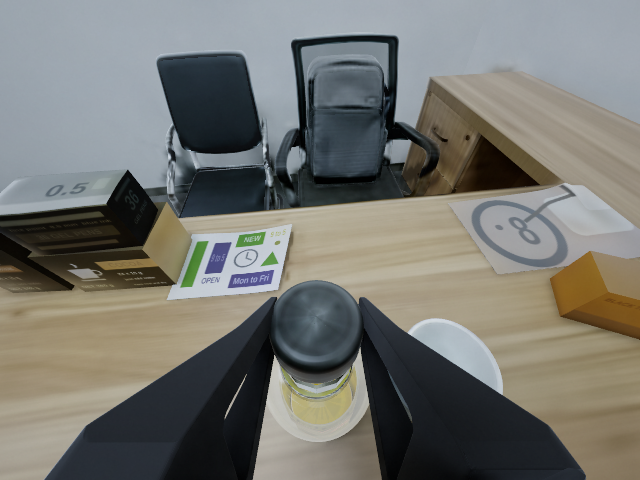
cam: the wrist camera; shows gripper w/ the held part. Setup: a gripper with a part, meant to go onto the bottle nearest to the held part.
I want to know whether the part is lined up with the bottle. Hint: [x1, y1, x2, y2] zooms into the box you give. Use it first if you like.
[220, 250, 390, 420]
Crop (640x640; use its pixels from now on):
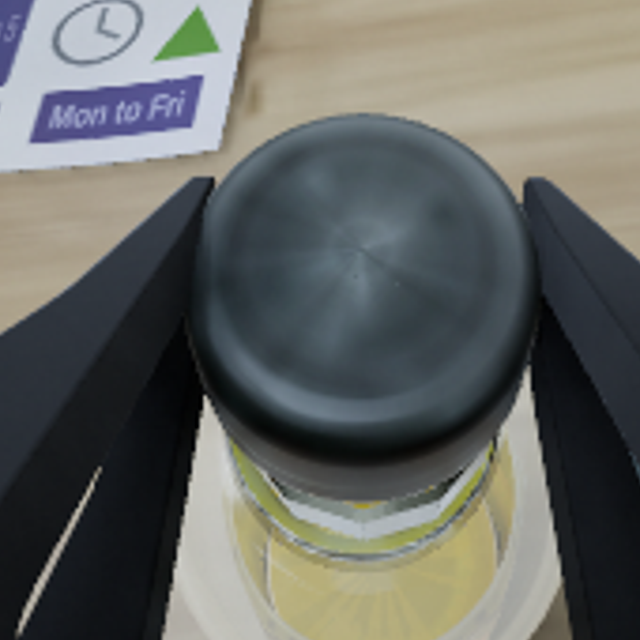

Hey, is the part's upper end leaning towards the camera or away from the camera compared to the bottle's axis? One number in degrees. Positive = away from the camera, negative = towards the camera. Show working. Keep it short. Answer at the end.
Lower end at [363, 317]
10 mm back along its center line: [362, 282]
If it were straight, that would be at [361, 289]
The difference has a component of 7.7 px away from the camera
At about 8.43 px/mm, that's 7.7 / 8.43 = 0.9 mm
Its upper end leans asin(0.9 / 10) = 5° that way, so its lower end points towards the camera
Final answer: 5

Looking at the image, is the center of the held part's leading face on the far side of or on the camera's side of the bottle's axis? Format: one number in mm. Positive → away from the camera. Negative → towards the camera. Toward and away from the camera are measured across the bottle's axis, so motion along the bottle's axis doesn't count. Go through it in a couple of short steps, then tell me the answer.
Lower end at [363, 317], bottle at [365, 357]
Gap along the axis ≈ 3.6 mm
Pushed straight on, it lands at [363, 326]
Its miss has a component of 30.7 px away from the camera
Scale that way ≈ 8.08 px/mm
Offset = 30.7 / 8.08 = 3.8 mm
Final answer: 3.8

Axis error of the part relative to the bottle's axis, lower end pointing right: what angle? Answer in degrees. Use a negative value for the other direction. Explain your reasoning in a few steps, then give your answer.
Lower end at [363, 317]
10 mm back along its center line: [362, 282]
If it were straight, that would be at [361, 289]
The difference has a component of 2.2 px right
At about 8.42 px/mm, that's 2.2 / 8.42 = 0.3 mm
Its upper end leans asin(0.3 / 10) = 2° that way, so its lower end points left
Final answer: -2
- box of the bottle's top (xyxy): [226, 224, 506, 520]
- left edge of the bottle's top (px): [223, 372]
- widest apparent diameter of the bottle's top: 298 px
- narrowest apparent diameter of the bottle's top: 279 px
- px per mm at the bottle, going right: 7.8
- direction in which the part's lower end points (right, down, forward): [0.00, 0.71, 0.71]
